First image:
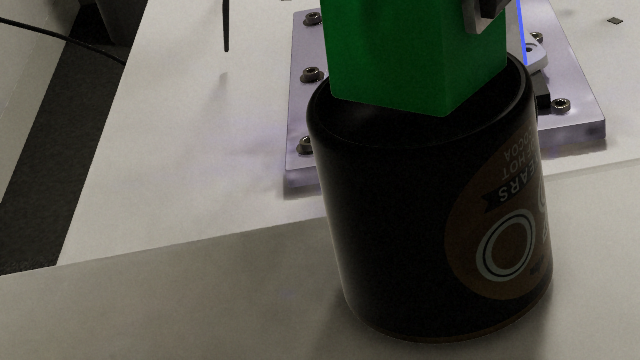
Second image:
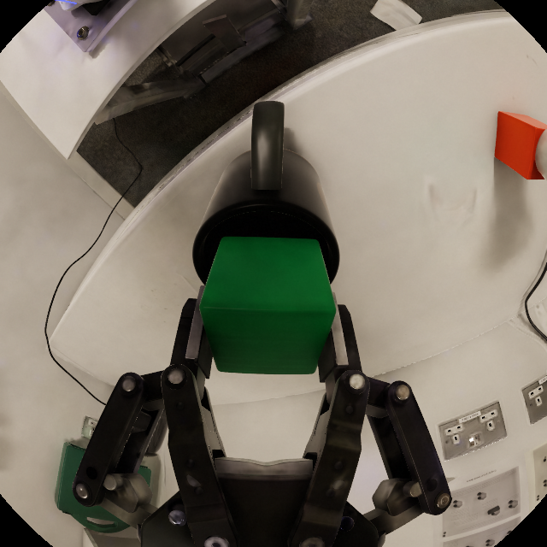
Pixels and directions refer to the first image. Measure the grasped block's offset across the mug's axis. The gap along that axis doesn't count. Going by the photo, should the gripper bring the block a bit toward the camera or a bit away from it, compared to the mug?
A bit away from the camera, 1 mm.
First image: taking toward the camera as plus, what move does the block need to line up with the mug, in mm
-1 mm
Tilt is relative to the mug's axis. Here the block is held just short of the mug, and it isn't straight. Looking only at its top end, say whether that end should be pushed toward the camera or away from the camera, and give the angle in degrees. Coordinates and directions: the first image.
Toward the camera, 5°
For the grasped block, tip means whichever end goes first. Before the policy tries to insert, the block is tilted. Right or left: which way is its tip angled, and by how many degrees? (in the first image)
Left, 4 degrees
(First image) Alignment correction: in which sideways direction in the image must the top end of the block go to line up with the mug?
Left
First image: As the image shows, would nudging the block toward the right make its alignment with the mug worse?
Yes
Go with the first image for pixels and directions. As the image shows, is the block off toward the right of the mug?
Yes
